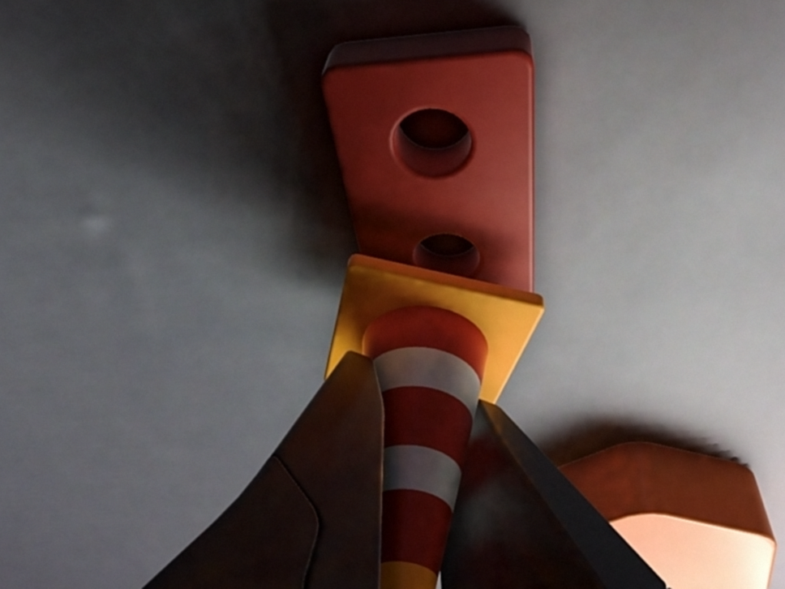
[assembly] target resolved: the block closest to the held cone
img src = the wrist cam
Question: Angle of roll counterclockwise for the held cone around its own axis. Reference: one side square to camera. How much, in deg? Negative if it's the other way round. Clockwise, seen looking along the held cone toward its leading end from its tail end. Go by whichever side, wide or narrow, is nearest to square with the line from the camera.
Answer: -10

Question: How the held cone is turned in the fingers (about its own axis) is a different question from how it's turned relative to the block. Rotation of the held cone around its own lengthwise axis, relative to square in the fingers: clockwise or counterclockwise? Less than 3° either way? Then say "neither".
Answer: Counterclockwise

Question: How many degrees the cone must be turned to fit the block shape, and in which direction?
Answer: 20° counterclockwise

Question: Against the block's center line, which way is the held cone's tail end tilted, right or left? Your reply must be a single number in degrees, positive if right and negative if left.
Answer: 0

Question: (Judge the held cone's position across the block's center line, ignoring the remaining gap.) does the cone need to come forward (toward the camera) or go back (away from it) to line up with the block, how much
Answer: forward, 21.2 mm

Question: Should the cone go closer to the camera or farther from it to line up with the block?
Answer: Closer

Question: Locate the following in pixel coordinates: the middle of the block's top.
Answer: (440, 207)

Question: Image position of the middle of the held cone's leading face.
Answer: (426, 336)

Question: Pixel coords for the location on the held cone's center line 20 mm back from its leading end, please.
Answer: (415, 449)

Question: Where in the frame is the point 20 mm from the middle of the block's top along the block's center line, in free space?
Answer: (432, 313)

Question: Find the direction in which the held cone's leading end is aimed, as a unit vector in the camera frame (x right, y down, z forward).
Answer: [0.11, -0.68, 0.72]

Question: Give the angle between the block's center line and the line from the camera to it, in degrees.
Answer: 38°

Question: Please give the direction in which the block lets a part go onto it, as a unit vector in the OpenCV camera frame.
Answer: [0.11, -0.69, 0.71]

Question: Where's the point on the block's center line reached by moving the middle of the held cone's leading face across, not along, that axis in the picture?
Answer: (438, 231)

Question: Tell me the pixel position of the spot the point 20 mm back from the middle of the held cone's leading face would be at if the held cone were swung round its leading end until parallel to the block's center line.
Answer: (416, 450)

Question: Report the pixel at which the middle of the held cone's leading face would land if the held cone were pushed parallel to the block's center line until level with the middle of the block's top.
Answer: (428, 312)
